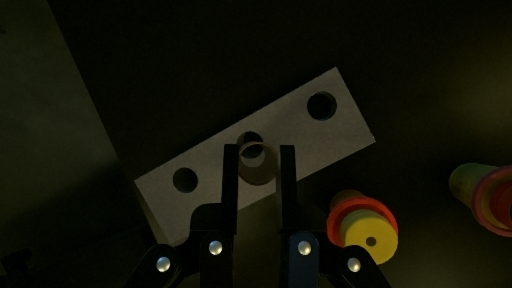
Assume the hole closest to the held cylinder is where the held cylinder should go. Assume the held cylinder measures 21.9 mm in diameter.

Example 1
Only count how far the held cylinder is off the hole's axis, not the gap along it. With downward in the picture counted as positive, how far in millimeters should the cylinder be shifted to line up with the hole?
-6.5 mm

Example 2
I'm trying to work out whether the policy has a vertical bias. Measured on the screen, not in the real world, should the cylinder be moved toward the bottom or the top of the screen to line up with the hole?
Top

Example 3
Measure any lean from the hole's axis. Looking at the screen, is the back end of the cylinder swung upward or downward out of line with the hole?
upward

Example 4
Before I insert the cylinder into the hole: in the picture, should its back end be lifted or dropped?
Dropped

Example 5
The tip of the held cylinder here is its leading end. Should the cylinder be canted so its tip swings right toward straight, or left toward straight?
Right

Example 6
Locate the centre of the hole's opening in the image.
(249, 145)

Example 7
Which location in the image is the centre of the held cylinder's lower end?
(252, 155)

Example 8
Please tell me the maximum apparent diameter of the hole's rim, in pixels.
28 px

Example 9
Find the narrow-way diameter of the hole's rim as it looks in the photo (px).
27 px

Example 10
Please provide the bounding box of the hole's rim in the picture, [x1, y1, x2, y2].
[236, 131, 263, 158]

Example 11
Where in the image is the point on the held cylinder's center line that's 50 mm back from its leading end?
(255, 159)

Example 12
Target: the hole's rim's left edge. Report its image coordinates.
(236, 144)

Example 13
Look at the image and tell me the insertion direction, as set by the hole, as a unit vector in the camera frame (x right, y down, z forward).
[0.14, -0.12, 0.98]

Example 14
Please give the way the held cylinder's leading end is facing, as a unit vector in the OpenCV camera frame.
[-0.04, -0.01, 1.00]

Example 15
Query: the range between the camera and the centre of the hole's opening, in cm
23.4 cm

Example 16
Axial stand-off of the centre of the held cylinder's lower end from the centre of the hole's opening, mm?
Unclear when looking along the axis: probably 5 to 29 mm. A look from the side would settle it.

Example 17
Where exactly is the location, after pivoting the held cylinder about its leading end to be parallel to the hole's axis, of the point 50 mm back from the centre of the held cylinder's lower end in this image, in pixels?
(240, 168)

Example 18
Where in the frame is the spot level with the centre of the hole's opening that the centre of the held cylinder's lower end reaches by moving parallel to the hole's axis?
(254, 152)
